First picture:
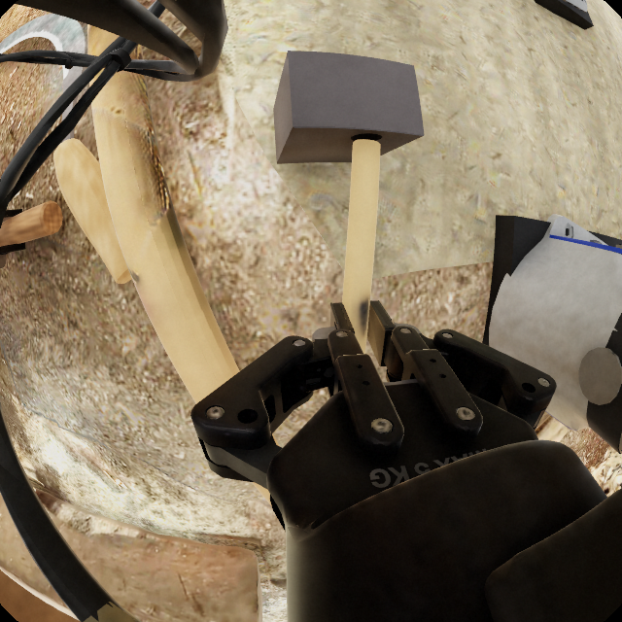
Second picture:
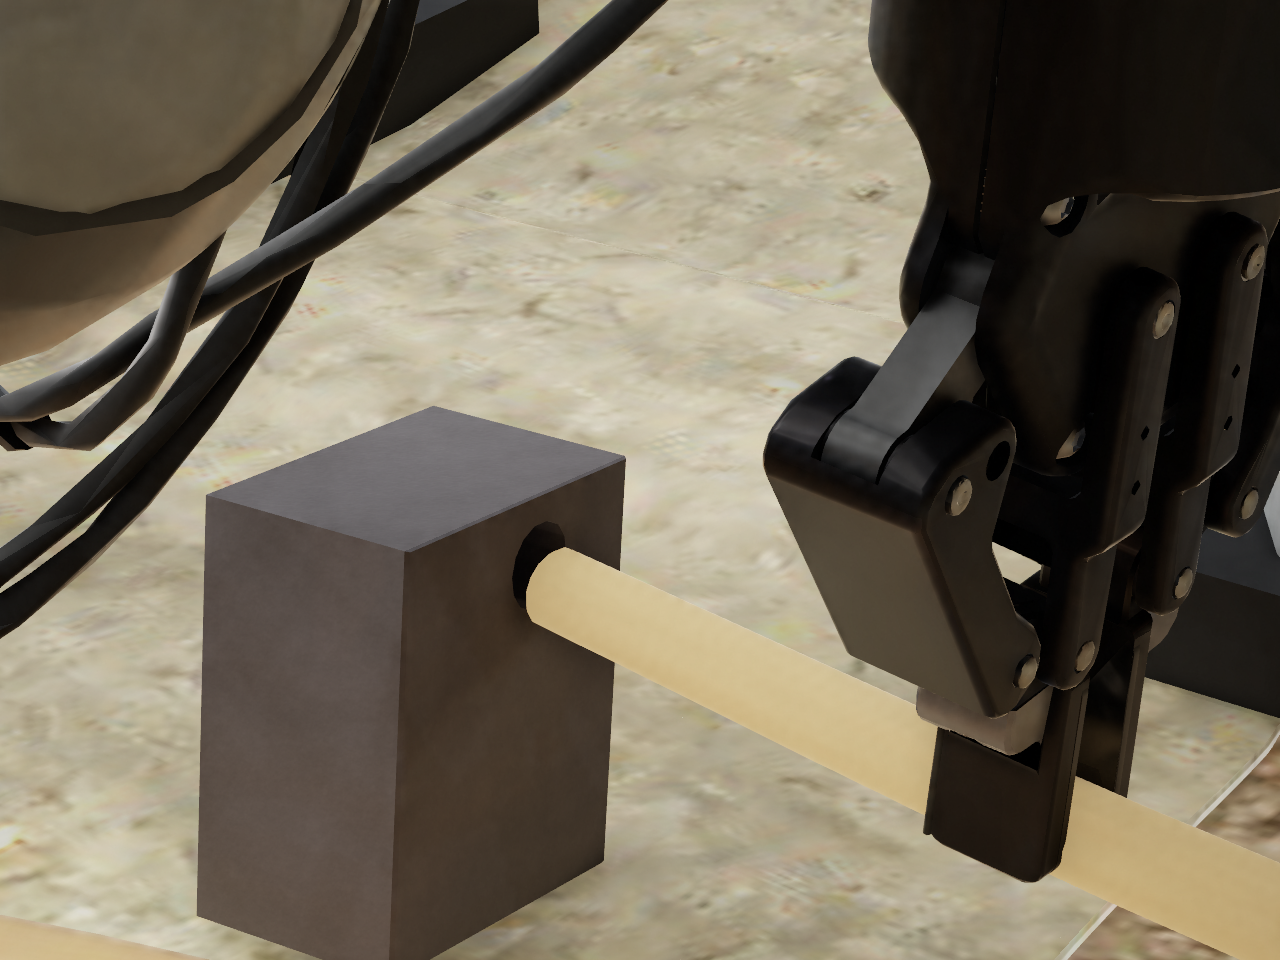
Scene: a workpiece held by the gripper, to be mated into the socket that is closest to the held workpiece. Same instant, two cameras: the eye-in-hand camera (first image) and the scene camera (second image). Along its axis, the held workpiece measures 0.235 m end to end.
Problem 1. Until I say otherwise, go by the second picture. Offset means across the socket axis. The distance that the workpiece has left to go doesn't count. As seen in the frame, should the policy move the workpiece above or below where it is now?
Above
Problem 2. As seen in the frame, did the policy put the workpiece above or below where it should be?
Below
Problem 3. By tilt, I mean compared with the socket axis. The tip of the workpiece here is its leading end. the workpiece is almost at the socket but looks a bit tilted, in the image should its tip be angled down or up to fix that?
its tip should be angled down.
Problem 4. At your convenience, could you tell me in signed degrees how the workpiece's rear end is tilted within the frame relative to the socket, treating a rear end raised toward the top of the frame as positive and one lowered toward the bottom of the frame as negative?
-7°
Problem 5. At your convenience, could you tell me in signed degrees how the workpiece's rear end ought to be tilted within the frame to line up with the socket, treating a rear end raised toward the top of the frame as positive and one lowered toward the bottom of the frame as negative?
+7°
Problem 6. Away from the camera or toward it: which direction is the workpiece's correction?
Toward the camera.
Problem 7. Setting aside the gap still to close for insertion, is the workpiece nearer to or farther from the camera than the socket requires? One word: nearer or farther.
farther
